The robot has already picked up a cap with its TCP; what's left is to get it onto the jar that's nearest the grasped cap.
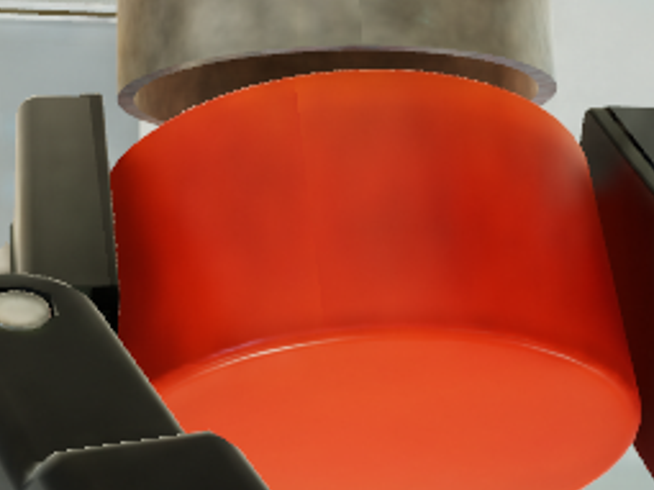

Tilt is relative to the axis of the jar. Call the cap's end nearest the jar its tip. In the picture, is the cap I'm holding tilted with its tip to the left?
Yes

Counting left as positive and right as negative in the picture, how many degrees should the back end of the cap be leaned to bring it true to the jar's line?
5°

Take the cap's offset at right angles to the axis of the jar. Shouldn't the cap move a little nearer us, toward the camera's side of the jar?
Yes

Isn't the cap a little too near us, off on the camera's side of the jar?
No

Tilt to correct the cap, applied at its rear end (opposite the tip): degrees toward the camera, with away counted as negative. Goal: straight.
-21°

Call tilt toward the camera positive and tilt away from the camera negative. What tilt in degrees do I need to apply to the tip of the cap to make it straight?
+21°

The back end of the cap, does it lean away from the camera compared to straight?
No
